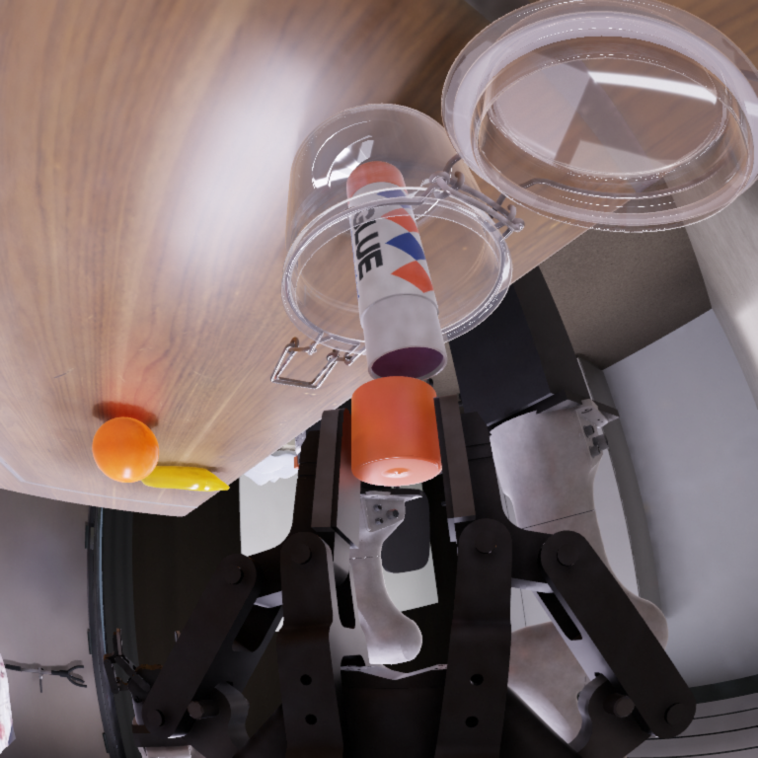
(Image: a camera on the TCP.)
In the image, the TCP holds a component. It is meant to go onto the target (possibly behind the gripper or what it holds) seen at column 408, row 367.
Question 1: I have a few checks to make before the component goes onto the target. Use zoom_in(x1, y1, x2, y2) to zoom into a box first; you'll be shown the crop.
zoom_in(290, 320, 490, 520)
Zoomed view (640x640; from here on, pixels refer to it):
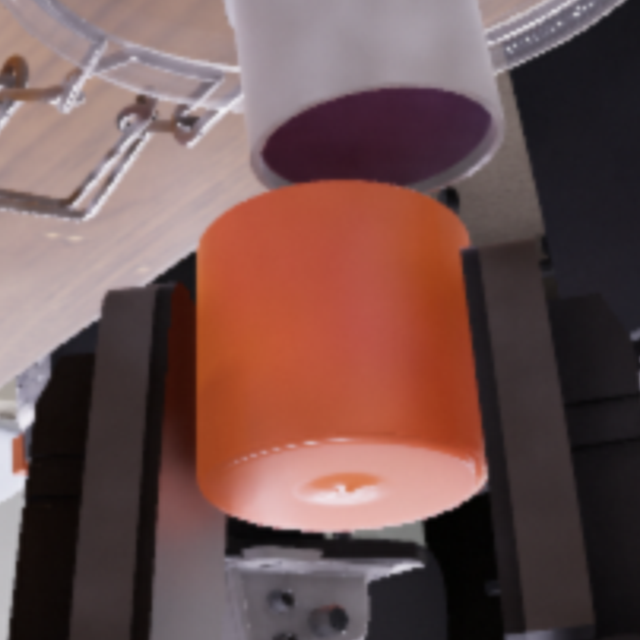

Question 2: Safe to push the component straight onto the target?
Not yet. Swing the component's tail end 4° to the right and 7° away from the viewer, pivoting on its leading end. Move the component 5.9 mm to the right and 7.2 mm toward the viewer. Then push it straight on.

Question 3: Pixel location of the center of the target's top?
(378, 151)

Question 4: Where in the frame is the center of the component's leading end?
(333, 255)

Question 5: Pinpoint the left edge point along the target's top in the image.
(249, 170)

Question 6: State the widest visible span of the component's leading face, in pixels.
272 px

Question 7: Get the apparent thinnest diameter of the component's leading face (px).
138 px

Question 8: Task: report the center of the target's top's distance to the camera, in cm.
12.1 cm

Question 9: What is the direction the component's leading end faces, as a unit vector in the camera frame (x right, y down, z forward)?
[-0.03, -0.83, 0.55]

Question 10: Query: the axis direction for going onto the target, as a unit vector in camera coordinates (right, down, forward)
[-0.11, -0.89, 0.45]

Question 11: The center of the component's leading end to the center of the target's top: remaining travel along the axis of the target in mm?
7.1 mm

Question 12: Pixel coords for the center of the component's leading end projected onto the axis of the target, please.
(389, 216)

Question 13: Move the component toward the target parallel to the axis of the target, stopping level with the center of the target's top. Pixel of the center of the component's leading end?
(324, 192)
